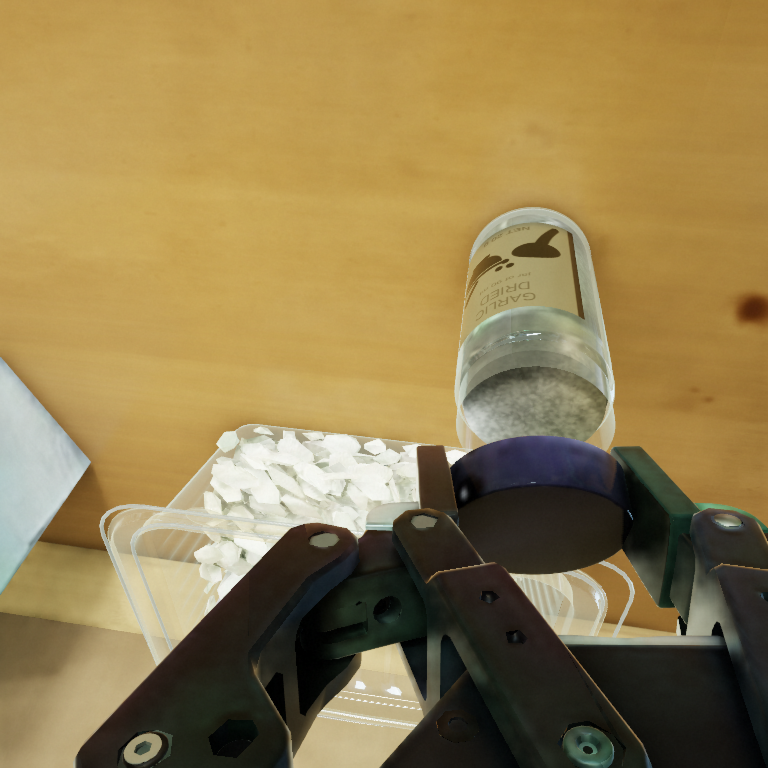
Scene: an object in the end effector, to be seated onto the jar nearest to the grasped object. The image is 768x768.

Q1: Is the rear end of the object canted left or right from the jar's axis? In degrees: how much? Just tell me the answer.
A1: 3 degrees right
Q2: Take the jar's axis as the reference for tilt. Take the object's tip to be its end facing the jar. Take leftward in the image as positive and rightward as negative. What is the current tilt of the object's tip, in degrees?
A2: 3°
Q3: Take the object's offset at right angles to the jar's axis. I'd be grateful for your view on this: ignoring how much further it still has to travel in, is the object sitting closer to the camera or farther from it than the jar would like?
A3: farther
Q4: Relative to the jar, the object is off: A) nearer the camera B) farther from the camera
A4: B
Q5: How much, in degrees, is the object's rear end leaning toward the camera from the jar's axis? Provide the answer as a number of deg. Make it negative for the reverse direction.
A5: -11
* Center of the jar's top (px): [533, 407]
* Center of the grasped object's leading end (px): [532, 487]
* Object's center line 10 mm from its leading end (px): [535, 523]
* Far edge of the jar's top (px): [534, 457]
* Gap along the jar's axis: 19.2 mm
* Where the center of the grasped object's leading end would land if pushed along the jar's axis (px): [530, 435]
